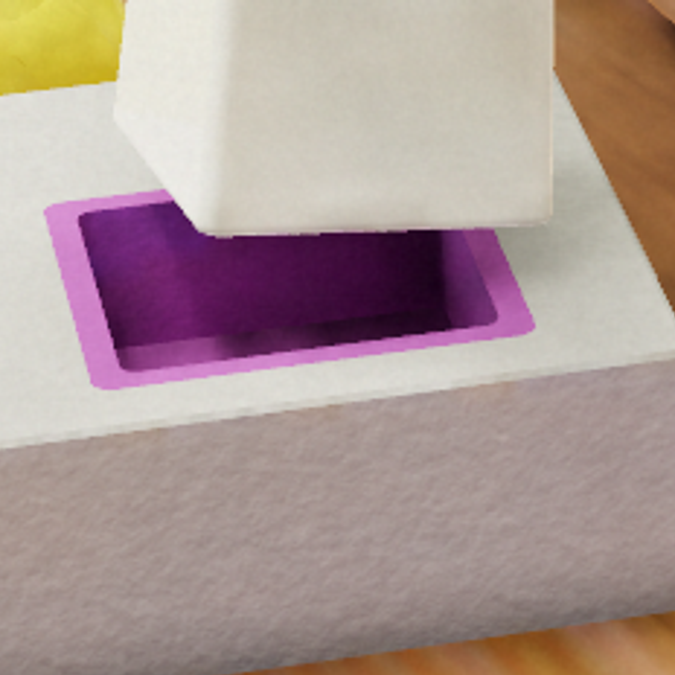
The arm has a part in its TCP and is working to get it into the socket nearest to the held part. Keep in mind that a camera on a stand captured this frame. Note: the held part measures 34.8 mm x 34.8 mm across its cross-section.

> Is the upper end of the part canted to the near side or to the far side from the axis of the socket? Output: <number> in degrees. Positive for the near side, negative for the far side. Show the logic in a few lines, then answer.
If it were straight, the part would be seen about 65° from end-on
It's seen about 72° from end-on
Its upper end leans 72 - 65 = 7° to the far side, so its lower end points to the near side
So: -7

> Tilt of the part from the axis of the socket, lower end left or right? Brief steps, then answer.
Lower end at (328, 174)
10 mm back along its center line: (335, 74)
If it were straight, that would be at (321, 79)
The difference has a component of 13.9 px right
At about 10.48 px/mm, that's 13.9 / 10.48 = 1.3 mm
Its upper end leans asin(1.3 / 10) = 7° that way, so its lower end points left
So: left

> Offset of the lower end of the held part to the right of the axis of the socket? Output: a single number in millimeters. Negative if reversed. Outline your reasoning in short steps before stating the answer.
Lower end at (328, 174), socket at (283, 267)
Gap along the axis ≈ 7.6 mm
Pushed straight in, it lands at (334, 245)
Its miss has a component of 52.5 px right
Scale that way ≈ 10.35 px/mm
Offset = 52.5 / 10.35 = 5.1 mm
So: 5.1

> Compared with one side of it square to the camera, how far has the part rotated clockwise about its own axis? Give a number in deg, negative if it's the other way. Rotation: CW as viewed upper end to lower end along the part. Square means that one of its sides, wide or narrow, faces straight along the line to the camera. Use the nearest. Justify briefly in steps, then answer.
Across its lower end, its midline runs from (153, 179) to (500, 169)
Square to the camera, that would run from (148, 161) to (508, 186)
So it's rolled about 17° counterclockwise
So: -17

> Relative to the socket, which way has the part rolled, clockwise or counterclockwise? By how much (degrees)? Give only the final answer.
counterclockwise, 7°

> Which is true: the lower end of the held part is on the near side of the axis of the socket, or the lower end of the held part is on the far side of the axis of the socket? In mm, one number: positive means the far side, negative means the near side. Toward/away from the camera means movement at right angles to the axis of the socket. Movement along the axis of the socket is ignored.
4.0

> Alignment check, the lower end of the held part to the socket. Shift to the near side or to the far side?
near side

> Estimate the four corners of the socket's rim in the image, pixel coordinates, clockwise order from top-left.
(75, 213), (434, 167), (502, 323), (121, 374)

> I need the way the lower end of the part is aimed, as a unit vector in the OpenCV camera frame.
[-0.09, 0.91, 0.40]
